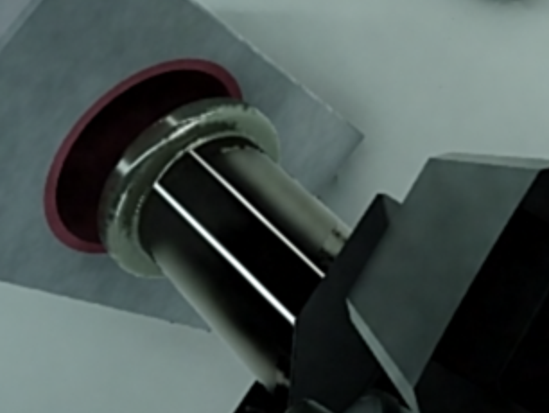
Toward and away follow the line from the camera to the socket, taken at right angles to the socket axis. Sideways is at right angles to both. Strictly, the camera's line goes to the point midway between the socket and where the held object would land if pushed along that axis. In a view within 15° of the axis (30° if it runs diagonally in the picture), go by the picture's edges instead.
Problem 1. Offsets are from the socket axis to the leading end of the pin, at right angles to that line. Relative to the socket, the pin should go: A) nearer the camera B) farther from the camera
A
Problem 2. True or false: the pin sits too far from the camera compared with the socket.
True
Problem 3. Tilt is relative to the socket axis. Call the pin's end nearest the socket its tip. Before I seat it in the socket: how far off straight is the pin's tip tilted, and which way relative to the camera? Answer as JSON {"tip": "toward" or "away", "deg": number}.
{"tip": "away", "deg": 3}
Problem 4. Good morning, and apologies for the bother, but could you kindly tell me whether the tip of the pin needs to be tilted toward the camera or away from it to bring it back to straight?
Toward
